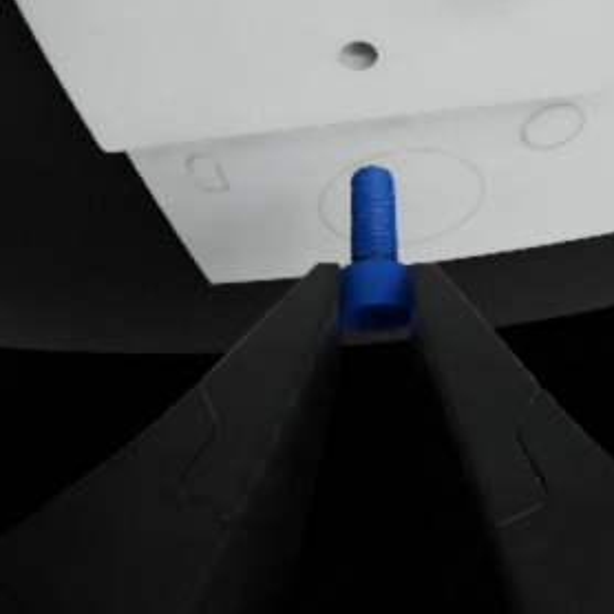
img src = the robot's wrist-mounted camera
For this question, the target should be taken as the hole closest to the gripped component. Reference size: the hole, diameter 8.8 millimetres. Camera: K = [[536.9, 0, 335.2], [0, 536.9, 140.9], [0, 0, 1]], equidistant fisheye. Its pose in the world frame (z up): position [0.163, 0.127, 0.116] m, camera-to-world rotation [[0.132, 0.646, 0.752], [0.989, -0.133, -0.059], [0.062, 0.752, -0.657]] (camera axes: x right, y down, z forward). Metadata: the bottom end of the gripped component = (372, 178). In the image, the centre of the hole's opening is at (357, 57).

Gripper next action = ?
Swing the gripped component's rear end 4.6 degrees right, pivoting on its leading end. Then push it straight in.

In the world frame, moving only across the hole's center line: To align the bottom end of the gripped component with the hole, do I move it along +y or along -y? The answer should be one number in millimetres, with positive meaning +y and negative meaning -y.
0.5

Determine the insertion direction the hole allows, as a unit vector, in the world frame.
[0.00, 0.00, -1.00]

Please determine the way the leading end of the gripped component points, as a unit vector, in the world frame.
[0.00, 0.08, -1.00]

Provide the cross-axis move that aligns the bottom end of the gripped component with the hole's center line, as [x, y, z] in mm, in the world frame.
[0.0, 0.5, 0.0]
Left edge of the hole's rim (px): (338, 59)
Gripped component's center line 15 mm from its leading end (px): (374, 248)
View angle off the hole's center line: 40.3 degrees
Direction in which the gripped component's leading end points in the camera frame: [0.02, -0.76, 0.65]
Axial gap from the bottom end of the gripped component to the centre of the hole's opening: 35.6 mm
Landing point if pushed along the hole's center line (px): (356, 57)
